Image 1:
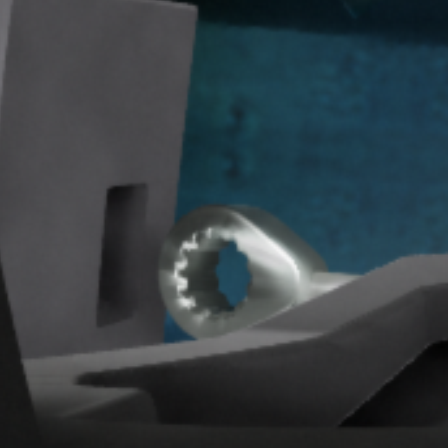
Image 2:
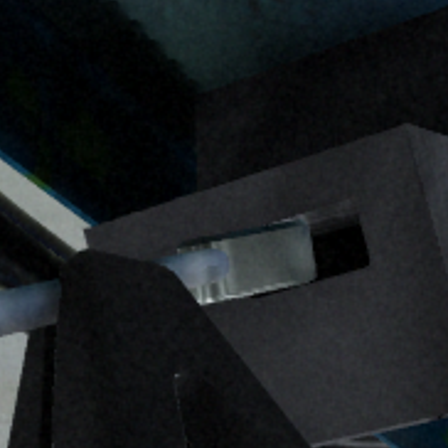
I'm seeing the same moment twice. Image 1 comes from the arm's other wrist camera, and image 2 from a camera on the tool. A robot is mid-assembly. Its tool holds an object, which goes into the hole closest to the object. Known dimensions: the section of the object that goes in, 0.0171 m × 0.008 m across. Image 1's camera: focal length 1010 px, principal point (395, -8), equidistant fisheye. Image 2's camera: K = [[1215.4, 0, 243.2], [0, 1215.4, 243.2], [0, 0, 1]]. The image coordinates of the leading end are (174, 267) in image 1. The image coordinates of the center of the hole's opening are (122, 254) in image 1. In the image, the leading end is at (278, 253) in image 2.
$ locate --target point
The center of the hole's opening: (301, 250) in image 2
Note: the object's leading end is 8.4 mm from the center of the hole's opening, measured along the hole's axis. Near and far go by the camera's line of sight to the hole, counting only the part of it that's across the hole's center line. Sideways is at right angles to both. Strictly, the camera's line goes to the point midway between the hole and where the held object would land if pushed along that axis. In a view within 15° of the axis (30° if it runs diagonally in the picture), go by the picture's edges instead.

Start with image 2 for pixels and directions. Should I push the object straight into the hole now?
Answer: No. Tilt the object's rear end 5.7 degrees toward the top of the picture and 6.2 degrees nearer to the camera, pivoting on its leading end. Twist it 6.7 degrees anticlockwise, as seen from its rear end. Then push it straight in.
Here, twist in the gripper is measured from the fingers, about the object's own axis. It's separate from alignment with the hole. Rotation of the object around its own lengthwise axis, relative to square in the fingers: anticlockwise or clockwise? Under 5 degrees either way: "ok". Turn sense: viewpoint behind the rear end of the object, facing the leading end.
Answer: clockwise
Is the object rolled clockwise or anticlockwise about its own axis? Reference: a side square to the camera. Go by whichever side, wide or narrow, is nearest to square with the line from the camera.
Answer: clockwise
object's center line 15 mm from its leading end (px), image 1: (275, 278)
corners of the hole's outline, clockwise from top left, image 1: (107, 187), (149, 182), (137, 315), (95, 329)
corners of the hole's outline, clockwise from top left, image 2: (234, 235), (353, 198), (371, 265), (250, 300)
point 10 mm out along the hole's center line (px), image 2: (274, 250)
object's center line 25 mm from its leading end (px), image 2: (177, 276)
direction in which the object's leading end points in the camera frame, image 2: [0.49, -0.10, 0.86]
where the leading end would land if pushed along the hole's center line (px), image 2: (300, 252)
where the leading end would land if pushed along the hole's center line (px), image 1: (121, 253)
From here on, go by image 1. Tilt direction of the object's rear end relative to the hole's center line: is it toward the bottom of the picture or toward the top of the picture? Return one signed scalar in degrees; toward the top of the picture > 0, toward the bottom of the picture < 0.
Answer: 6.1
